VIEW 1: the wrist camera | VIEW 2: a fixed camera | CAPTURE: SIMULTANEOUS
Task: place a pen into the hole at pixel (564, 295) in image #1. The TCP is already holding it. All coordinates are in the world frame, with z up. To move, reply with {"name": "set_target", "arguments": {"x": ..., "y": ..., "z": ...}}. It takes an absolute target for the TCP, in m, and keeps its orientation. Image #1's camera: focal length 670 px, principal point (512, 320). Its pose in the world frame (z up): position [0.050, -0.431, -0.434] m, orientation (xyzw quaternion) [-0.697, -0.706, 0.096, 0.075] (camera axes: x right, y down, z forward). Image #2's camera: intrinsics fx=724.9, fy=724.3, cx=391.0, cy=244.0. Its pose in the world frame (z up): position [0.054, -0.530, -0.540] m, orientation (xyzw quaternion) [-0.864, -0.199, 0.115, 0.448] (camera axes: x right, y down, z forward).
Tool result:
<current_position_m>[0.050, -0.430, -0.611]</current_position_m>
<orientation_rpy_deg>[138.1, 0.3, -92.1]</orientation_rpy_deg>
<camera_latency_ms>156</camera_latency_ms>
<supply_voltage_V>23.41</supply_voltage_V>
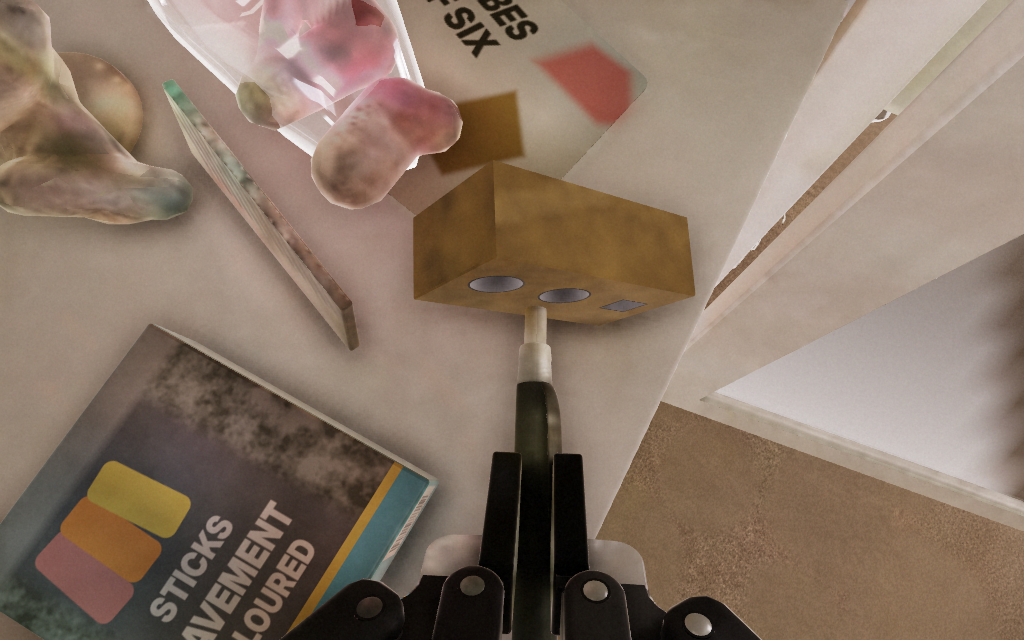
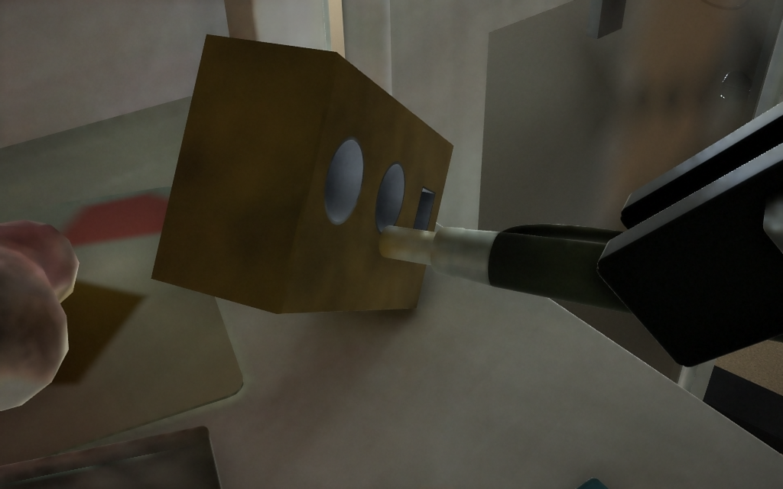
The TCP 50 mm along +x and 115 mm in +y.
{"name": "set_target", "arguments": {"x": 0.100, "y": -0.315, "z": -0.611}}
